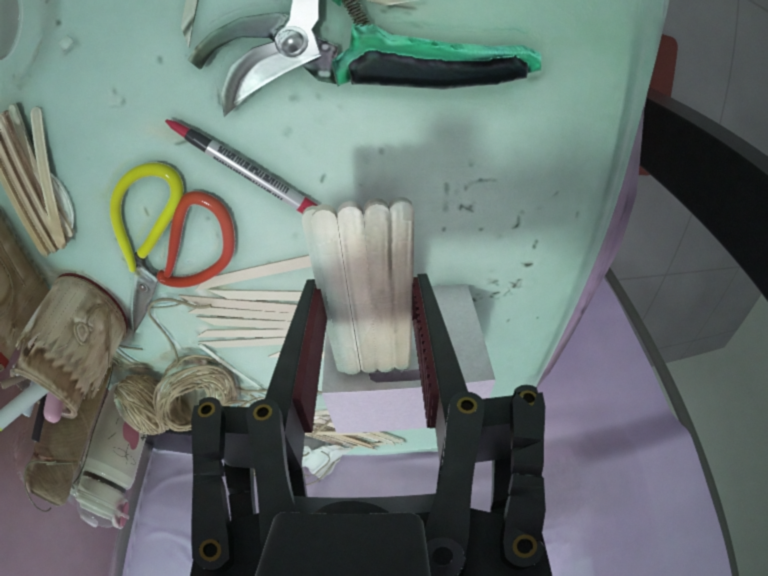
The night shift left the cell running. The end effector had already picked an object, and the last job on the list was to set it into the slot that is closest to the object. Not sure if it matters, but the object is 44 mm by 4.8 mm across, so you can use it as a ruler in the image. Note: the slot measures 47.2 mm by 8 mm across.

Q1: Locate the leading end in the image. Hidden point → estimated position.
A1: [374, 369]
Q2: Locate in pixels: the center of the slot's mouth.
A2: [408, 375]
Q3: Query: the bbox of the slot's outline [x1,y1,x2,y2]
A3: [369, 367, 447, 382]
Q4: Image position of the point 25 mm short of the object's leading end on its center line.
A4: [371, 345]
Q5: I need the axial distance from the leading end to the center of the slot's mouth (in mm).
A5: 1.5
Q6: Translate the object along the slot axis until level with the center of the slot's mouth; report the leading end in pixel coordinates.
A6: [374, 371]
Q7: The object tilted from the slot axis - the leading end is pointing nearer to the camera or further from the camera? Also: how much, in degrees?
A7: 1.2° further
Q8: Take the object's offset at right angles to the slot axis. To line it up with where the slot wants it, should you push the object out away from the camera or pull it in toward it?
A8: Pull in
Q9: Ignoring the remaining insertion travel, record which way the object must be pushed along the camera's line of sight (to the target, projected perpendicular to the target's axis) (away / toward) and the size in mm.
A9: Toward, 4.5 mm
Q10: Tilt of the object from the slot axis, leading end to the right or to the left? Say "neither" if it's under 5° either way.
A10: neither
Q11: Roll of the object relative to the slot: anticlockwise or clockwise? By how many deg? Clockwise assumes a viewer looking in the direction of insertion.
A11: 1.9° anticlockwise
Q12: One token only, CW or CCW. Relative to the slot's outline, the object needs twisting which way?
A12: CW
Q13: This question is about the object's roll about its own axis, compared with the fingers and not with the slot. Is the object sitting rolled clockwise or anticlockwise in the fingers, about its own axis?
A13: Anticlockwise
